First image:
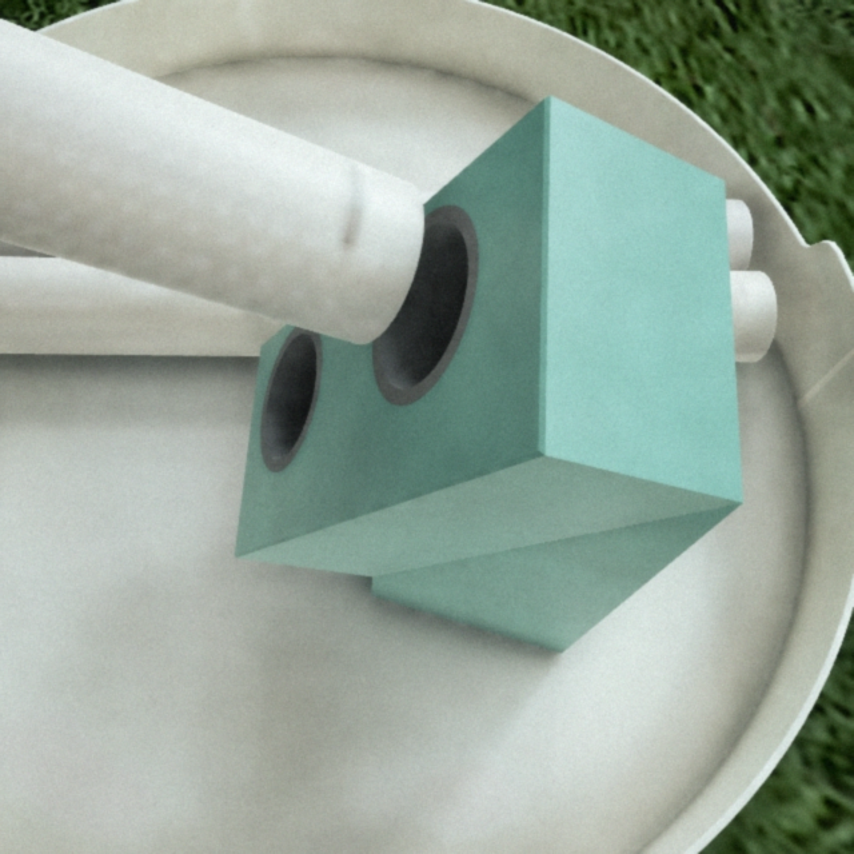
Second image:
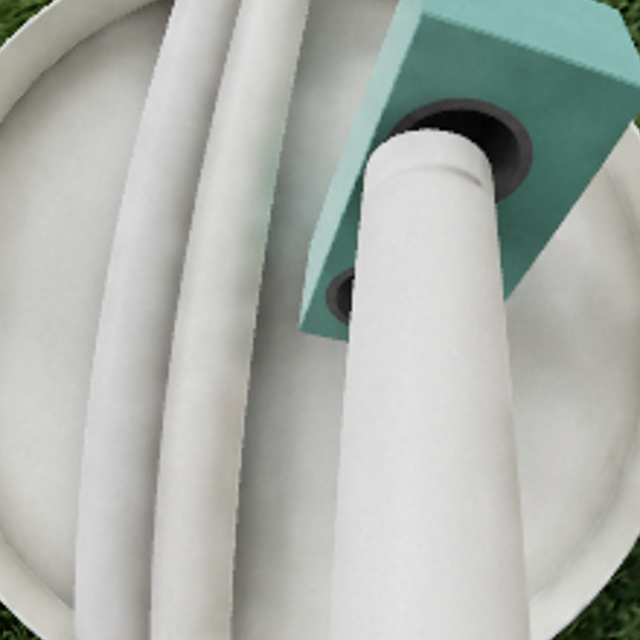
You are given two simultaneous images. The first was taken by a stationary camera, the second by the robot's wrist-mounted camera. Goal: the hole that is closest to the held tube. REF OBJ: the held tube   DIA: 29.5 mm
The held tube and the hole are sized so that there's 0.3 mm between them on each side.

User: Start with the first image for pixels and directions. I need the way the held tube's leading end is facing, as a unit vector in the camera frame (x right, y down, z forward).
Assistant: [0.86, 0.21, 0.47]

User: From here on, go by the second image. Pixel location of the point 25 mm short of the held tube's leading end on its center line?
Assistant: (428, 260)

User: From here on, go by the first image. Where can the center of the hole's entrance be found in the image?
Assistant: (420, 305)

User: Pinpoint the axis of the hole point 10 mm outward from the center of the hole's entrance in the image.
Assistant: (370, 289)

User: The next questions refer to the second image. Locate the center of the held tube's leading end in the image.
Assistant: (428, 178)

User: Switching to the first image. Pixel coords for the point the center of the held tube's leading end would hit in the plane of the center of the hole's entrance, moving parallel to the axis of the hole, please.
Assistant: (416, 275)

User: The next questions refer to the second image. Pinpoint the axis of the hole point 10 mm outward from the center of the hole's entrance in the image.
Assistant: (459, 187)

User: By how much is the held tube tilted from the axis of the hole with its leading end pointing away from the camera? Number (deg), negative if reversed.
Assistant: 0

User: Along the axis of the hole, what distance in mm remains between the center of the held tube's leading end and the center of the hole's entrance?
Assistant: 7 mm

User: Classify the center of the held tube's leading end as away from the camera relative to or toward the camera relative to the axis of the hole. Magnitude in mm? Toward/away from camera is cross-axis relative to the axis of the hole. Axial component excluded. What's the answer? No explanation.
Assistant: 1 mm toward

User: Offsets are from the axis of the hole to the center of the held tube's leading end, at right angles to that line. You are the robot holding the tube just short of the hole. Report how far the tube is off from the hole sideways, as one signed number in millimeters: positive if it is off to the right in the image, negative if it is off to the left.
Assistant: -7 mm

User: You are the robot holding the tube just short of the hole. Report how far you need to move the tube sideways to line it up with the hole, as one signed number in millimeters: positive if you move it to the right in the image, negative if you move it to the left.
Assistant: +7 mm

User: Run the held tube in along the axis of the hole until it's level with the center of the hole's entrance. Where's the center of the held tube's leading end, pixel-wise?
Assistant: (428, 158)

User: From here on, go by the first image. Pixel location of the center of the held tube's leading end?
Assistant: (382, 264)

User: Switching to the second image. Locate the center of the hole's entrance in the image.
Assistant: (458, 159)

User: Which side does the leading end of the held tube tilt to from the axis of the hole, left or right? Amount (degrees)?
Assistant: 1 deg right

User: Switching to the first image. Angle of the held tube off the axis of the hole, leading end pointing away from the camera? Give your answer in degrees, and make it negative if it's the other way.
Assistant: 0

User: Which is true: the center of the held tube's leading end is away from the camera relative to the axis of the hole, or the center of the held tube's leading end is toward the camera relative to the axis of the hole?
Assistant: Away
